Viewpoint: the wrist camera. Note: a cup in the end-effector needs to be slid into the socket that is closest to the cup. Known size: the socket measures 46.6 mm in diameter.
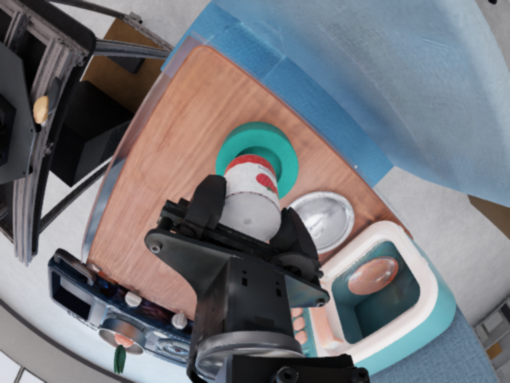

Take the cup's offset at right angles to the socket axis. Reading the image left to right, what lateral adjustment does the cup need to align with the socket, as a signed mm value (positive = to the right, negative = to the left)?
+6.2 mm
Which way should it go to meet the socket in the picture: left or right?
Right
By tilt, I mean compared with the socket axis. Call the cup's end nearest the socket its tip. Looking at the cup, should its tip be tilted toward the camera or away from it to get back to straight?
away
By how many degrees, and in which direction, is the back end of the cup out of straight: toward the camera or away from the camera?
4°, away from the camera
